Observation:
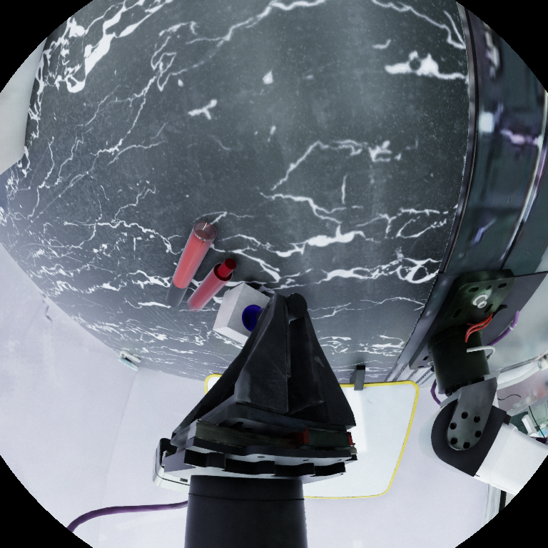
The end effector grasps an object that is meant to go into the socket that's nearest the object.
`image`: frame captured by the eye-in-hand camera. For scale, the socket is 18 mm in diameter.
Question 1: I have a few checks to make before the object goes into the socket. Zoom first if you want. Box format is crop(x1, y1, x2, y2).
crop(210, 270, 310, 370)
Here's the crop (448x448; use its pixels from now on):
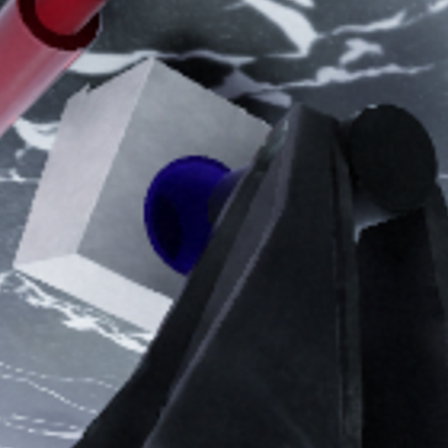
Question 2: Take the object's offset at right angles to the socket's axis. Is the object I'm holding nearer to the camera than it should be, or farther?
It's farther than it should be.
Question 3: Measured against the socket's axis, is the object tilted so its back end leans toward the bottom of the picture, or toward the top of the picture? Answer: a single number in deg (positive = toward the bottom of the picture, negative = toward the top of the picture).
-4
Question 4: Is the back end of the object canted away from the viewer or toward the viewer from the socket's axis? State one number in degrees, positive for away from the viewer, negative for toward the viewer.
1
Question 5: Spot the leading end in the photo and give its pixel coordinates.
(247, 214)
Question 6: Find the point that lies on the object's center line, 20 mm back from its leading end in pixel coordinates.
(315, 188)
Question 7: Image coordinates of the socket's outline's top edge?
(187, 163)
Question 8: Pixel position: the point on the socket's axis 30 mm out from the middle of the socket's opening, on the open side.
(305, 191)
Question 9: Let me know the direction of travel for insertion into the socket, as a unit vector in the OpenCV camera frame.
[-0.55, 0.28, 0.78]
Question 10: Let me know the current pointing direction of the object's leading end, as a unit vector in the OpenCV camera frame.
[-0.54, 0.35, 0.76]
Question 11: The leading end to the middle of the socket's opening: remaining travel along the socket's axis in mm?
1.0 mm
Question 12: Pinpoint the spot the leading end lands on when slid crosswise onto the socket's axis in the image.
(203, 216)
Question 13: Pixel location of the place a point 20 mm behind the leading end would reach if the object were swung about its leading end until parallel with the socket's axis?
(316, 198)
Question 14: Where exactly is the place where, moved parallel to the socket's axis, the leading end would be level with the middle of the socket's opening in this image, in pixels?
(244, 215)
